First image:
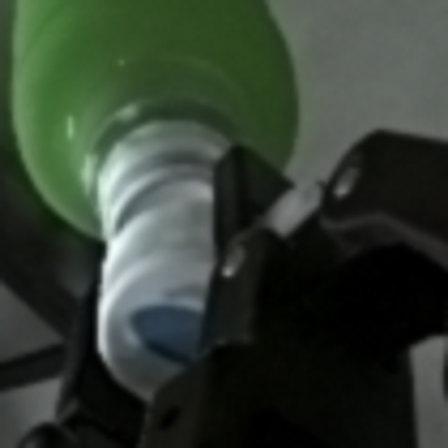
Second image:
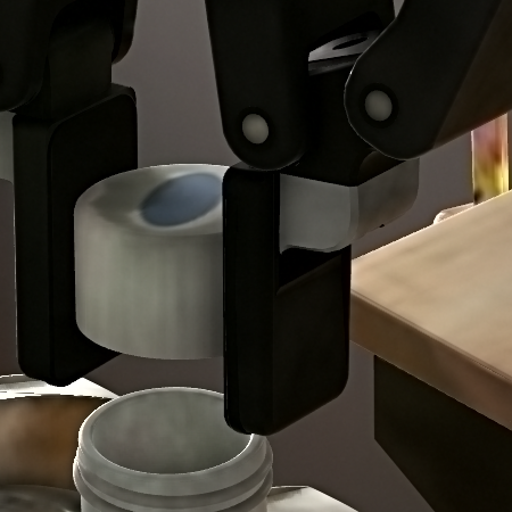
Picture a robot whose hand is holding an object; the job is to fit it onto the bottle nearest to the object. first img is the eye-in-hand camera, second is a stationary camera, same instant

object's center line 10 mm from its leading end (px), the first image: (194, 313)
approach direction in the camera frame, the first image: [-0.09, -0.32, 0.94]
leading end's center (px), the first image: (194, 279)
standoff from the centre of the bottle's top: 17.9 mm
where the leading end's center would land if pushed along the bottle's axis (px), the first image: (182, 226)
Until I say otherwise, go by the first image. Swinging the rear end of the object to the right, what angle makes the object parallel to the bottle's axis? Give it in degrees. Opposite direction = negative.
6.3
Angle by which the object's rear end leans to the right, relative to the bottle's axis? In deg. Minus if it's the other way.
-6.3
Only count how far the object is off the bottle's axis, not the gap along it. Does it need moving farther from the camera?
Yes.
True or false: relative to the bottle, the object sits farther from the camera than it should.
False
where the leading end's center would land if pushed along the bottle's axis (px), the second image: (189, 430)
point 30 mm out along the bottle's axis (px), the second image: (167, 238)
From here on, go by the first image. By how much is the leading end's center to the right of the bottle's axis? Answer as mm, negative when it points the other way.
0.6
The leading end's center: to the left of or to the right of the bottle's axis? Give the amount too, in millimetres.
0.6 mm right
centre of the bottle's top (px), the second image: (171, 431)
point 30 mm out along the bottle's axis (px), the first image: (202, 334)
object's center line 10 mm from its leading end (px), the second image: (184, 247)
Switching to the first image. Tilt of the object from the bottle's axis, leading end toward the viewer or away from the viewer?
away
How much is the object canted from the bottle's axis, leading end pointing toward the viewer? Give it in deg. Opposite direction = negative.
-1.6
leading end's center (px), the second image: (186, 316)
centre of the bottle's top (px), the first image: (181, 238)
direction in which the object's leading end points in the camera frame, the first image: [0.02, -0.32, 0.95]
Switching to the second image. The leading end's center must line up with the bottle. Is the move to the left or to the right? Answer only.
left
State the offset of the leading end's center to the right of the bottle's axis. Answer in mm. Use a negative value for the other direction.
2.4
